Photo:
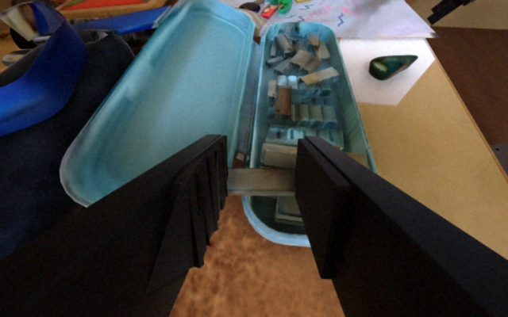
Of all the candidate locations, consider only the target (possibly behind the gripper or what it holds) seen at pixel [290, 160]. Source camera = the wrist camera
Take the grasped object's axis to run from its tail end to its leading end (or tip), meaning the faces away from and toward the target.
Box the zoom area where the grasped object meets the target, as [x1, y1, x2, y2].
[160, 60, 400, 300]
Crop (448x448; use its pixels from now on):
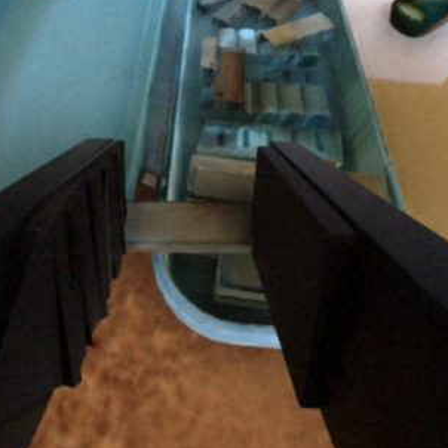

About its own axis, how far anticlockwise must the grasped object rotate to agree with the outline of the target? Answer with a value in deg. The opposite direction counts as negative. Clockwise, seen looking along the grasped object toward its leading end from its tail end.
-8.8

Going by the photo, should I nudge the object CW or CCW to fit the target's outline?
Nudge it 8.8° CW.

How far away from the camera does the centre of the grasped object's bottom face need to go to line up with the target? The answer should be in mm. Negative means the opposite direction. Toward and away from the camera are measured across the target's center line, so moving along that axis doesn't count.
21.0

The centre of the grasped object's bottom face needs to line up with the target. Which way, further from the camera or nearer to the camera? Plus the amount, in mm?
21.0 mm further

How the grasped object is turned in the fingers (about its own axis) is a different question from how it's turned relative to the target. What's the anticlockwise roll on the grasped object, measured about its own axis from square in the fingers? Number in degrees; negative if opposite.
1.0
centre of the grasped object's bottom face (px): [188, 231]
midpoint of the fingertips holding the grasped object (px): [189, 196]
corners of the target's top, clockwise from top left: [194, 165], [297, 179], [297, 212], [188, 196]
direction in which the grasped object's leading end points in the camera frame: [0.03, 0.51, 0.86]
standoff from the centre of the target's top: 7.3 mm
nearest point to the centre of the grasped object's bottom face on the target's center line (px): [247, 175]
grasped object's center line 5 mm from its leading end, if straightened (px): [188, 223]
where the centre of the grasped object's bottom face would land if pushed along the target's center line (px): [188, 241]
